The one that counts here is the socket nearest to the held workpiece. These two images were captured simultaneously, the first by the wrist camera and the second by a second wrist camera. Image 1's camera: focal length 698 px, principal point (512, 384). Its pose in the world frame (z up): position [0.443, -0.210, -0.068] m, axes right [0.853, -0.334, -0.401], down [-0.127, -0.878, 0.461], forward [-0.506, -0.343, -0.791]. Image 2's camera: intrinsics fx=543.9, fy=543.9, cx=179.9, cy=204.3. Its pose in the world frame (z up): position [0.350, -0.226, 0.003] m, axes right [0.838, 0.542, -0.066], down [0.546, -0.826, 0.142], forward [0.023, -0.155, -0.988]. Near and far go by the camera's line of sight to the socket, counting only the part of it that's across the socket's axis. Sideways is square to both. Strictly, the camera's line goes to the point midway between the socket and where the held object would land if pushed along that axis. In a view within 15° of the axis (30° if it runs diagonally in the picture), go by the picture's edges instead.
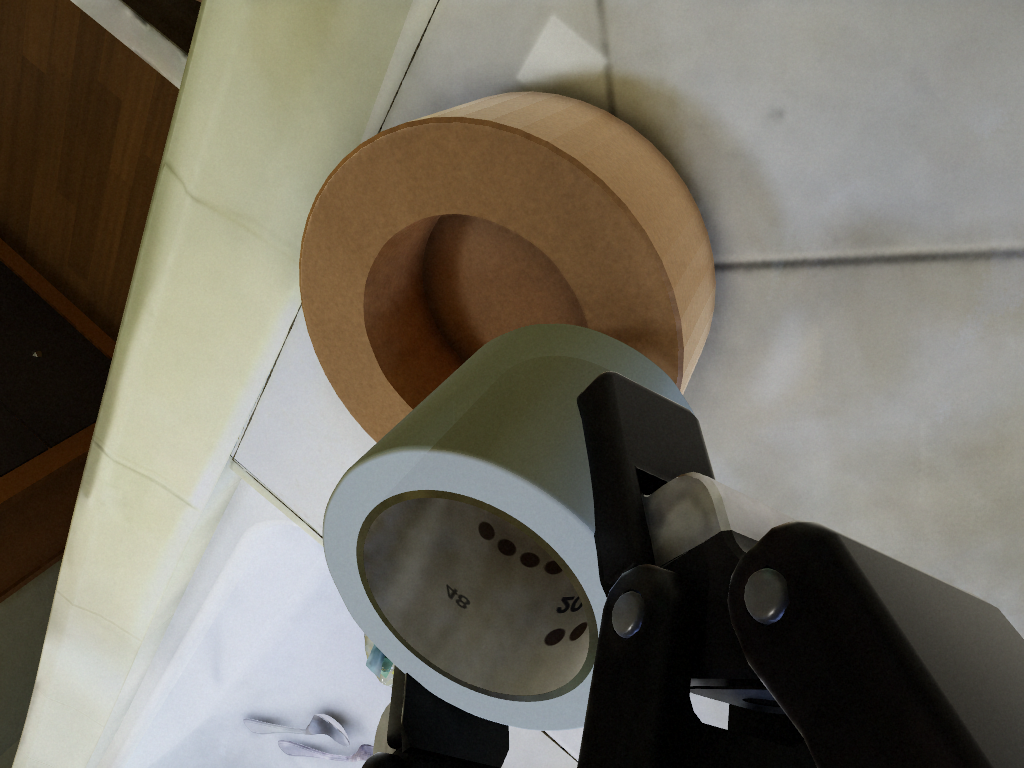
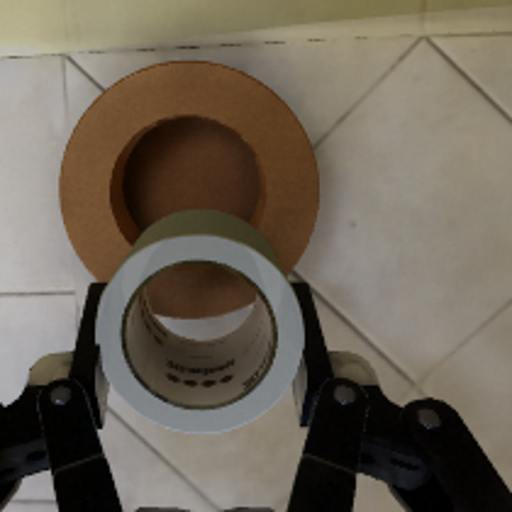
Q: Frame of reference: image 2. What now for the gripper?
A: Shift the held workpiece 6 mm left and 32 mm toward the top of the picture. Then slide it straight in.
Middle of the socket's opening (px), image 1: (470, 339)
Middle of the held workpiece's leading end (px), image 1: (570, 446)
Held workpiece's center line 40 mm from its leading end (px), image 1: (490, 570)
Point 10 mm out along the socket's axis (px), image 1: (450, 358)
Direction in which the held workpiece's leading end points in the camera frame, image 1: [0.40, -0.45, 0.80]
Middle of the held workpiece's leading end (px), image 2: (201, 287)
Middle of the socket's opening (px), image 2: (187, 194)
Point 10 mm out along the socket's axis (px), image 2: (185, 197)
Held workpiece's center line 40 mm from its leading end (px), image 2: (199, 326)
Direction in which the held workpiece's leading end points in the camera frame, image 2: [0.05, -0.13, 0.99]
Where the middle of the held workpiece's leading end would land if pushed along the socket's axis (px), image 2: (202, 278)
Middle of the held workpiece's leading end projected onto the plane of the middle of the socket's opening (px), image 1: (588, 418)

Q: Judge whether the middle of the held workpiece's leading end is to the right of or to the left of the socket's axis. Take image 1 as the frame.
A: Right

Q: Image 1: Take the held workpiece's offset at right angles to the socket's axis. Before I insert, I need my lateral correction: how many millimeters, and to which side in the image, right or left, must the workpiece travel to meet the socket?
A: 32 mm, left
